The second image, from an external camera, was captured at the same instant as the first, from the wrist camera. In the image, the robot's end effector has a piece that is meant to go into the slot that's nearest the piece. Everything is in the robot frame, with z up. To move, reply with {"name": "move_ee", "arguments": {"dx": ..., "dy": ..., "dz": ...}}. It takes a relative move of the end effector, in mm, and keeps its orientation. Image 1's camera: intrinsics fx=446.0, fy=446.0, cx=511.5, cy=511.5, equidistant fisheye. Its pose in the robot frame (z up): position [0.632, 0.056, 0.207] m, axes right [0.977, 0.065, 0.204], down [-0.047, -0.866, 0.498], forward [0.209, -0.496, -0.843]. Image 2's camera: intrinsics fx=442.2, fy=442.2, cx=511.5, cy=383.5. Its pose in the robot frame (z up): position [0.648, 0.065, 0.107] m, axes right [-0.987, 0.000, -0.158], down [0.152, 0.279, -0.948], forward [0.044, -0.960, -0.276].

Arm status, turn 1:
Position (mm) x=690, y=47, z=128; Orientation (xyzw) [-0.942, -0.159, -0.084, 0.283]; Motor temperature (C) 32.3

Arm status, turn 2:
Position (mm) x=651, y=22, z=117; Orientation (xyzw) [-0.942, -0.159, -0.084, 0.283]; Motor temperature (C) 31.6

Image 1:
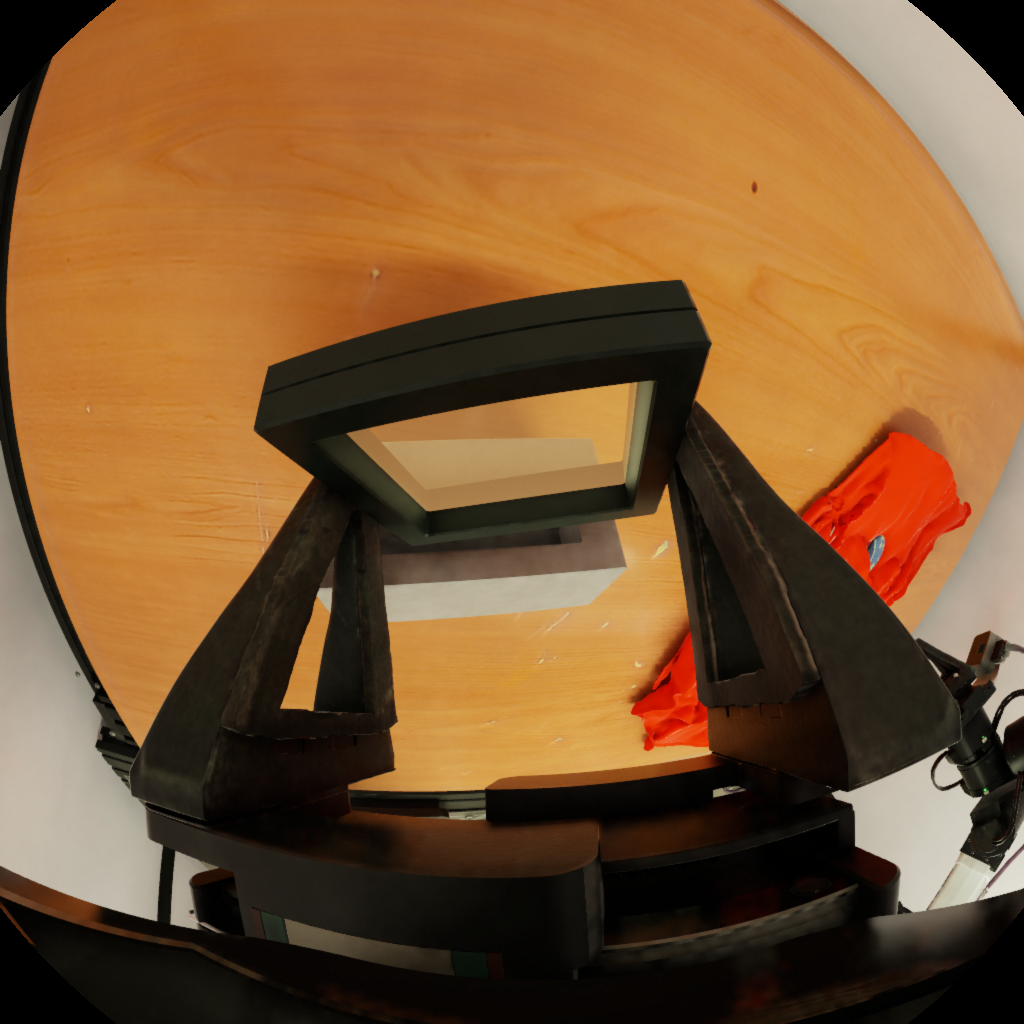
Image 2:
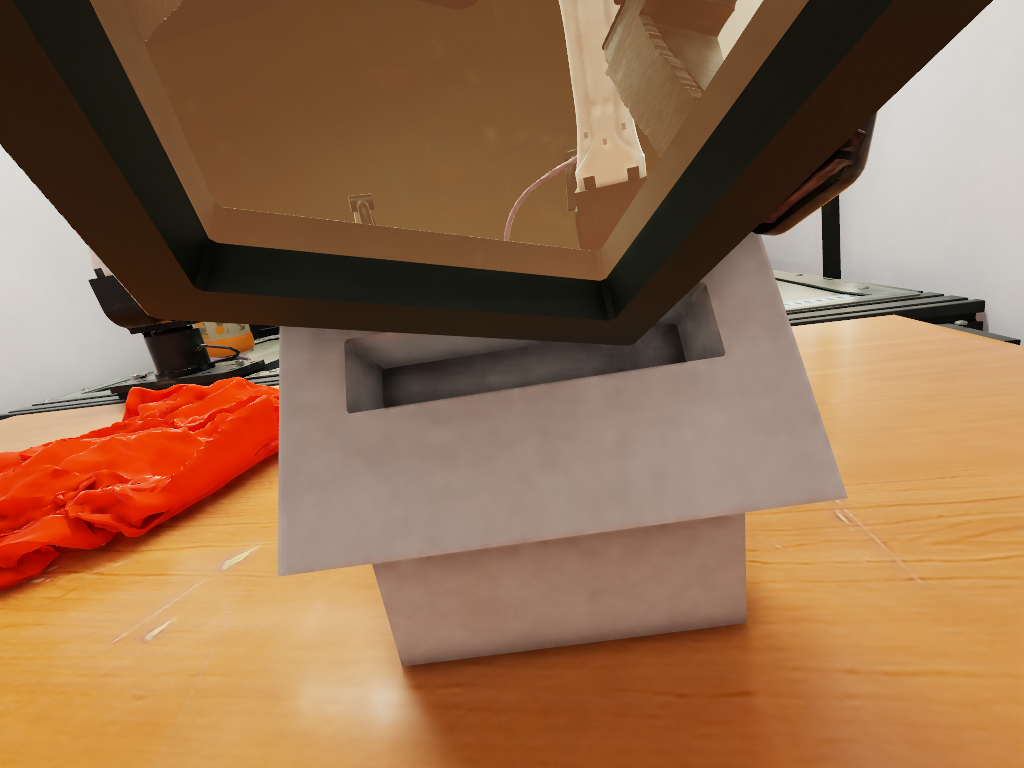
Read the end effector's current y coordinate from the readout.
22 mm
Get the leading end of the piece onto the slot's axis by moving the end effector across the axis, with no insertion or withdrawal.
{"name": "move_ee", "arguments": {"dx": -14, "dy": 2, "dz": -3}}
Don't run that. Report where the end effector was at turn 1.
x=690, y=47, z=128
